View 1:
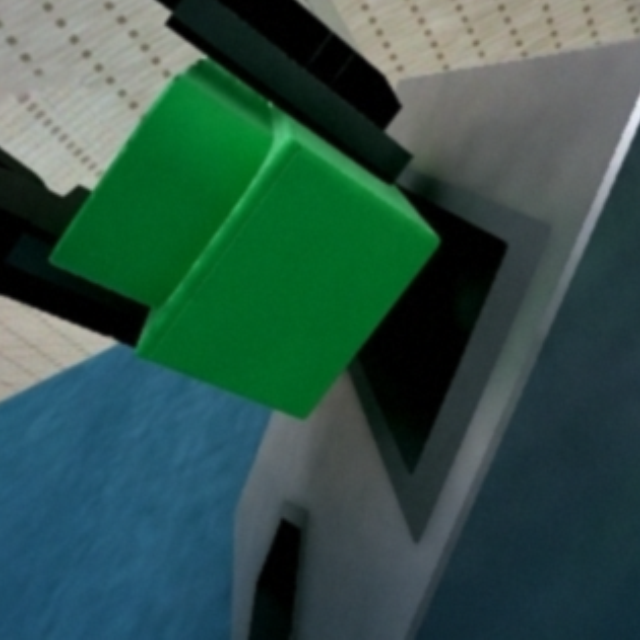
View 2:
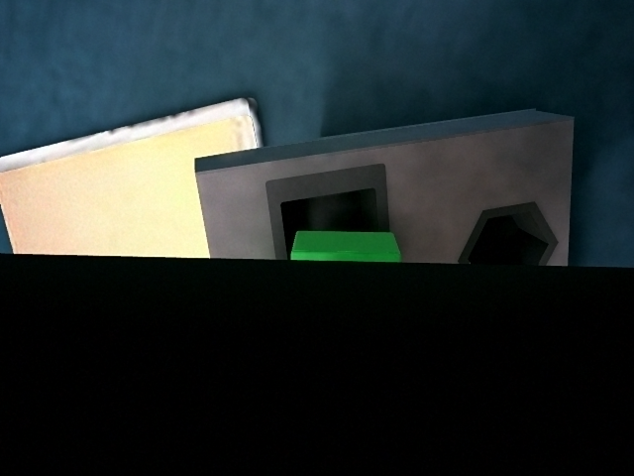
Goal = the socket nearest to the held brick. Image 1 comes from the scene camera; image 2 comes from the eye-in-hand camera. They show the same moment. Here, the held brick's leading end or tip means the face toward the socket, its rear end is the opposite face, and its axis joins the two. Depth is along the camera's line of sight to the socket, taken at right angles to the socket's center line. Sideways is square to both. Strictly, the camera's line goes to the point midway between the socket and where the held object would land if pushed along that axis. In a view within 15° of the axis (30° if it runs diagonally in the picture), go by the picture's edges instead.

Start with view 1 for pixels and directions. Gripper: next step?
Swing the held brick's rear end 13° toward the bottom of the picture and 6° further from the camera, pivoting on its leading end. Twist it 7° anticlockwise, as seen from its rear end. Move the held brick 3.4 mm toward the bottom of the picture and 9.6 mm nearer to the camera. Then slide it straight in.
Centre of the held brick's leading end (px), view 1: (340, 251)
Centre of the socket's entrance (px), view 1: (396, 288)
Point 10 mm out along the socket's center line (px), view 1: (342, 271)
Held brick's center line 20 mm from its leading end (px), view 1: (238, 190)
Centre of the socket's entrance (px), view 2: (337, 283)
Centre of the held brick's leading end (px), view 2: (342, 320)
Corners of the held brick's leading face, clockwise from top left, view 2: (296, 230), (393, 232), (385, 403), (296, 401)
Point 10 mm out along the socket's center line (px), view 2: (344, 294)
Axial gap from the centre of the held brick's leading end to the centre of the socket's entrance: 9.2 mm
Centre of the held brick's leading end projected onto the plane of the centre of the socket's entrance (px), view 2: (336, 309)
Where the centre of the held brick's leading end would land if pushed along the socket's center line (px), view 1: (387, 266)
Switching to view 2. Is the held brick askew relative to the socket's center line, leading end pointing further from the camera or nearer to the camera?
Further
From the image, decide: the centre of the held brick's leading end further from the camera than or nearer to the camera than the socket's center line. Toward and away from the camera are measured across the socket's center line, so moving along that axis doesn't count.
Further
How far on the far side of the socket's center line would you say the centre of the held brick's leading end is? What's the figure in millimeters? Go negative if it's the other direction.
8.8
